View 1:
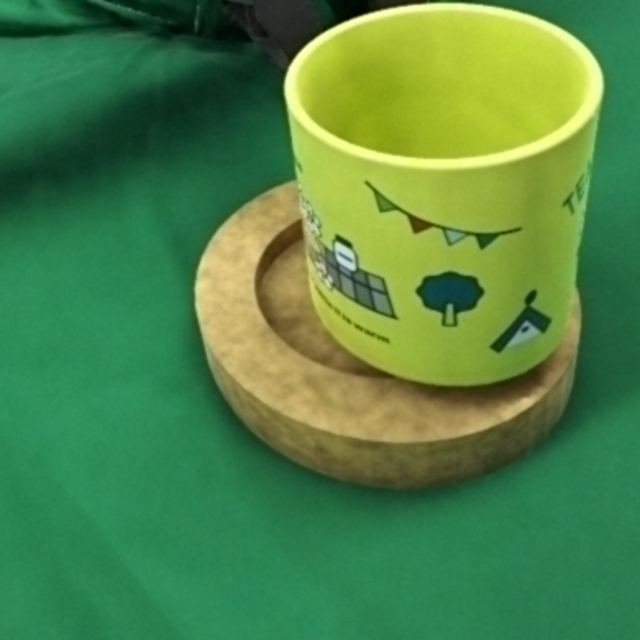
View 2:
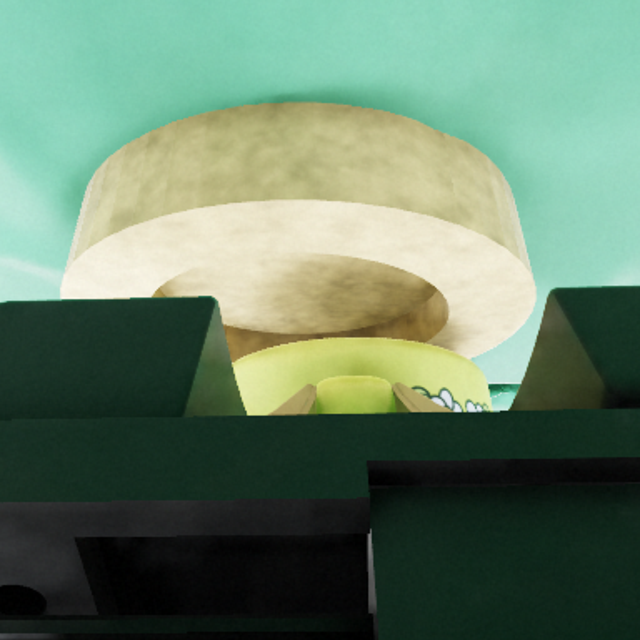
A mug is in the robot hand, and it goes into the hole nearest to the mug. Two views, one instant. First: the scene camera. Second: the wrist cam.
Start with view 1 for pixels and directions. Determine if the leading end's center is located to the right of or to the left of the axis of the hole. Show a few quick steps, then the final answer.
Leading end at (432, 291), hole at (371, 281)
Gap along the axis ≈ 12.1 mm
Pushed straight in, it lands at (432, 314)
Its miss has a component of 60.4 px right
Scale that way ≈ 2.86 px/mm
Offset = 60.4 / 2.86 = 21.1 mm
Answer: right
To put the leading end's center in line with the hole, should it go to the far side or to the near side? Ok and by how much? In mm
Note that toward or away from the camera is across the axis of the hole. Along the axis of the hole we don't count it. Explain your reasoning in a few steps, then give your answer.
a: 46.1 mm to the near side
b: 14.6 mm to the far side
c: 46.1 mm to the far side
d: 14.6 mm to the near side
View 1: leading end at (432, 291), hole at (371, 281)
View 2: leading end at (349, 383), hole at (298, 320)
Let g be the gap along the axis, d the offset away from view 1's camera, and s the offset to the right in view 1
s ≈ 21.1 mm
In view 1 it looks -3.3 mm out along the axis: 0.67 g + 0.74 d - 0.03 s = -3.3
In view 2 it looks 18.4 mm out along the axis: 0.93 g - 0.34 d + 0.1 s = 18.4
Solving: g = 12.2 mm, d = -14.6 mm
Answer: b
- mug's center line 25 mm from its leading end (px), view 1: (432, 242)
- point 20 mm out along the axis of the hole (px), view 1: (368, 245)
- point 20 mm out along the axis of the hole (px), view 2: (298, 391)
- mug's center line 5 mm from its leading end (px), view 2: (349, 400)
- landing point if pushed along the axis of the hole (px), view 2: (347, 344)
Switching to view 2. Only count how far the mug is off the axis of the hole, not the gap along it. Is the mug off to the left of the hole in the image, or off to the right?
It's off to the right.
